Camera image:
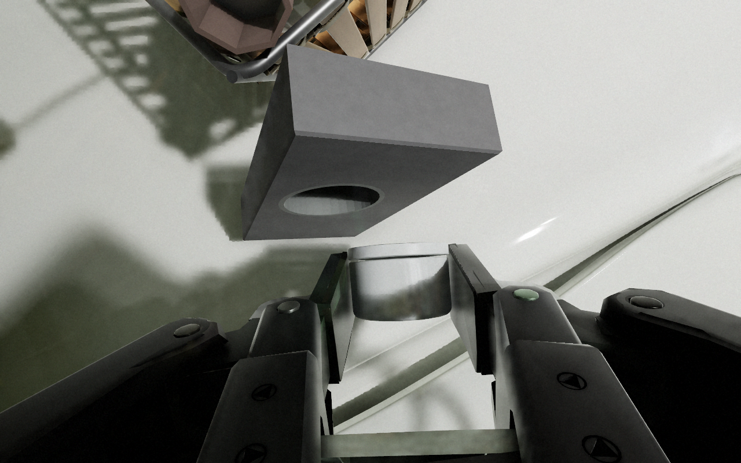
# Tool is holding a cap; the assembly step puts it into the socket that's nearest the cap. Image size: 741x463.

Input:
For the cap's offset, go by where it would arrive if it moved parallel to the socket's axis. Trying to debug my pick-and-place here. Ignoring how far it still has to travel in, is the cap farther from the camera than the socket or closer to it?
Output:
Closer
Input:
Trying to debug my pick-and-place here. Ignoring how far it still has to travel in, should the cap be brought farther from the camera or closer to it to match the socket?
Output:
Farther
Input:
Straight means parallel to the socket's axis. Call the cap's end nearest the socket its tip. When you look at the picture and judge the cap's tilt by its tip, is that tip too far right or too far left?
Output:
The tip is too far right.
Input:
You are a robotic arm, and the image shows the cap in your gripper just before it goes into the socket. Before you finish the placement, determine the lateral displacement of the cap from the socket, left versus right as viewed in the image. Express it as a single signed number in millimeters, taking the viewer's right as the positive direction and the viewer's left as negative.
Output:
+18.8 mm
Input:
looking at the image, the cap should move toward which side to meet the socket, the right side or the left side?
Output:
the left side
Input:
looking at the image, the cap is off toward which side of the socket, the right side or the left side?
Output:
the right side
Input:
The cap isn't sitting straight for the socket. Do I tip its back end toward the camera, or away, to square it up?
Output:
Toward
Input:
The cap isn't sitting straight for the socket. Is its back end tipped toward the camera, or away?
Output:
Away
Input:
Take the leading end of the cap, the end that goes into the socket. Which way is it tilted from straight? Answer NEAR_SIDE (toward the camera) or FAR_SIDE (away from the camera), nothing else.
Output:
NEAR_SIDE
